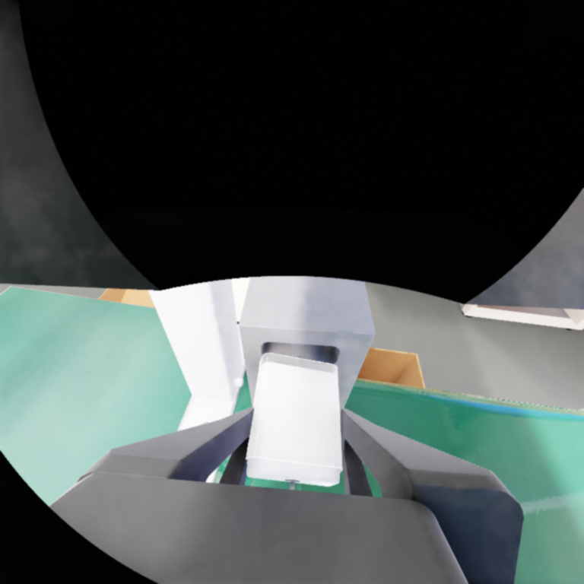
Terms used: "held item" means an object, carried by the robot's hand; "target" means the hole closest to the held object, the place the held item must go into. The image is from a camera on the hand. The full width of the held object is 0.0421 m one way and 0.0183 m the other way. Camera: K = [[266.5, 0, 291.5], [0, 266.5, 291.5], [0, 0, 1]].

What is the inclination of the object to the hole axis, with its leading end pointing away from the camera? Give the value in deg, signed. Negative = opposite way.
-3
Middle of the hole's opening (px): (299, 354)
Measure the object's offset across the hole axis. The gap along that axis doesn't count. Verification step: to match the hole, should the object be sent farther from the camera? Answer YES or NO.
NO
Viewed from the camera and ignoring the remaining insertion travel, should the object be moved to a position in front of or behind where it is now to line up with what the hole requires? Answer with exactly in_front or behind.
in_front
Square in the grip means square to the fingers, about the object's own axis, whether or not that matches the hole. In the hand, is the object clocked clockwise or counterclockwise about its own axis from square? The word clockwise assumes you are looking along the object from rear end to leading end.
Clockwise
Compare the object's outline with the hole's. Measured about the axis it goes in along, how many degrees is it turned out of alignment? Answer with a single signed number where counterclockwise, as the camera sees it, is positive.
-12 degrees
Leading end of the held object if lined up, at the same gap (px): (299, 354)
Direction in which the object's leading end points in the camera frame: [0.06, -0.74, 0.67]
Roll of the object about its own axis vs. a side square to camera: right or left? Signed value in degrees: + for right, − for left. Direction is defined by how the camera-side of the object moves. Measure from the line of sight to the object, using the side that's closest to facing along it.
14
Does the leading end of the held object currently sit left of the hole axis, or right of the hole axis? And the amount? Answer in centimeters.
0.0 cm
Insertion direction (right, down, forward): [0.05, -0.70, 0.71]
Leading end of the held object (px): (298, 355)
